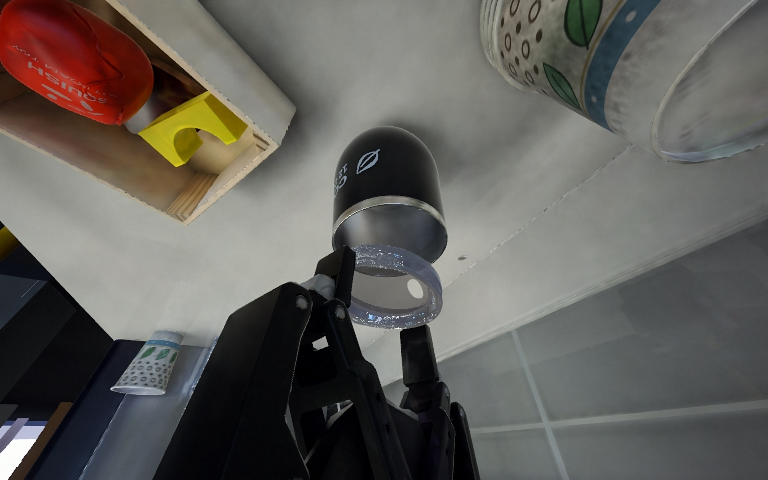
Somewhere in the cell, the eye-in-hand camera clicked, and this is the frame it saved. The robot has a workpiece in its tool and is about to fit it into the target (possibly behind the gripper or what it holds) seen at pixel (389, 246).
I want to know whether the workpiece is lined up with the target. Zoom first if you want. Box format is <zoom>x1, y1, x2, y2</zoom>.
<zoom>270, 150, 490, 370</zoom>
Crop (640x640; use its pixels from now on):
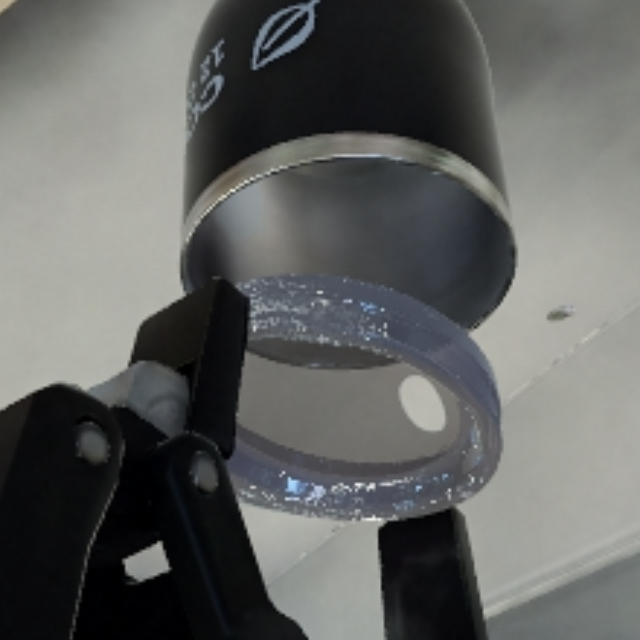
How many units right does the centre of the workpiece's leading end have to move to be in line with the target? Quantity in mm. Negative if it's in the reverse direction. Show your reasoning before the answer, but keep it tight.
Leading end at (332, 380), target at (348, 281)
Gap along the axis ≈ 20.5 mm
Pushed straight in, it lands at (330, 309)
Its miss has a component of 19.3 px left
Scale that way ≈ 4.12 px/mm
Offset = 19.3 / 4.12 = 4.7 mm
So: 4.7
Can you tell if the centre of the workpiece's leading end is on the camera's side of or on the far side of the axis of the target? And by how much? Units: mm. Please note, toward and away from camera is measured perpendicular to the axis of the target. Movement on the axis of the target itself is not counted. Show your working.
Leading end at (332, 380), target at (348, 281)
Gap along the axis ≈ 20.5 mm
Pushed straight in, it lands at (330, 309)
Its miss has a component of 27.1 px away from the camera
Scale that way ≈ 2.52 px/mm
Offset = 27.1 / 2.52 = 10.8 mm
So: far side, 10.8 mm
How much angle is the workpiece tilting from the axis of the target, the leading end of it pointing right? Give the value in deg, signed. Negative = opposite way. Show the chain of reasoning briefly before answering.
Leading end at (332, 380)
10 mm back along its center line: (325, 418)
If it were straight, that would be at (334, 420)
The difference has a component of 8.6 px left
At about 4.53 px/mm, that's 8.6 / 4.53 = 1.9 mm
Its tail end leans asin(1.9 / 10) = 11° that way, so its leading end points right
So: 11
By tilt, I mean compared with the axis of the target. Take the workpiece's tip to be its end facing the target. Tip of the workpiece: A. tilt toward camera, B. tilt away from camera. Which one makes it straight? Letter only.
A
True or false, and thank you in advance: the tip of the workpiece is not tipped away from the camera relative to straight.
False
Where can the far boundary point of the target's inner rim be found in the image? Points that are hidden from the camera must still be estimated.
(350, 367)
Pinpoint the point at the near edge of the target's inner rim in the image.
(345, 159)
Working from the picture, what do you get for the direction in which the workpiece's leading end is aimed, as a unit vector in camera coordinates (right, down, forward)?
[0.17, -0.71, 0.69]
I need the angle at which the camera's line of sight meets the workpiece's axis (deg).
56 deg
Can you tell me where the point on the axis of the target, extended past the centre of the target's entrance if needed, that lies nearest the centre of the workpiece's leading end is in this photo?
(352, 354)
